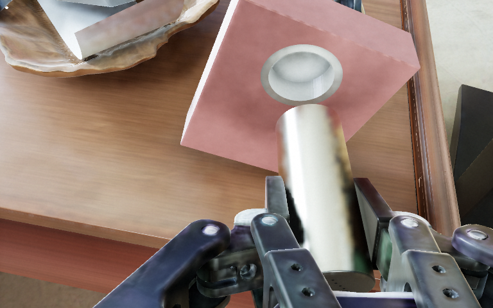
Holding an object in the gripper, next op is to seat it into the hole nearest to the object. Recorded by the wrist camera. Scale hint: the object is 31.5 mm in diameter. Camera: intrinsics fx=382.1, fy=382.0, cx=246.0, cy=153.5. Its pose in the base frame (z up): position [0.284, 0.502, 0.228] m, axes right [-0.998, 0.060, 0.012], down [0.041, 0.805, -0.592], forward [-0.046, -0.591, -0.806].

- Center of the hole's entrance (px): (301, 77)
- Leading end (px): (307, 127)
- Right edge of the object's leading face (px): (340, 124)
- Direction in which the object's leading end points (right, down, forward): [-0.01, -0.79, 0.62]
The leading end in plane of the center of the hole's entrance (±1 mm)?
No
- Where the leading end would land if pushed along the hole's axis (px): (307, 91)
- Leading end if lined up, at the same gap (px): (301, 113)
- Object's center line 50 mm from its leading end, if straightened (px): (309, 220)
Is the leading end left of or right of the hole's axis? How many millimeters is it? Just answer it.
Right, 3.0 mm
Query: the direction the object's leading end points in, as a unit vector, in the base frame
[-0.05, -1.00, -0.03]
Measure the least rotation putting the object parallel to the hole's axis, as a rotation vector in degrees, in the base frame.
[-2, 0, -5]
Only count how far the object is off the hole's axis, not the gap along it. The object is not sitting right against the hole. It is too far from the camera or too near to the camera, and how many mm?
Too far from the camera, by 9.7 mm.
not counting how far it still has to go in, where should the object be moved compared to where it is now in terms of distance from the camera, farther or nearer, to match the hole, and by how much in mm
nearer, 9.7 mm
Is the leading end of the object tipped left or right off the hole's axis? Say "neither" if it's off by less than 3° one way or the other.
Left
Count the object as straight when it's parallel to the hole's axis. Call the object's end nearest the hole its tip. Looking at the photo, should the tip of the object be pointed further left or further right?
It should be pointed further right.
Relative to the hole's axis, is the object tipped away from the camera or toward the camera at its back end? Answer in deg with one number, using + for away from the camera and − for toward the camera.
-1
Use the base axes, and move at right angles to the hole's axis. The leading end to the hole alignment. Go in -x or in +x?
+x
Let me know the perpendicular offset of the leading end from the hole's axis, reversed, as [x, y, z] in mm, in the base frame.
[4.3, -0.6, 9.2]
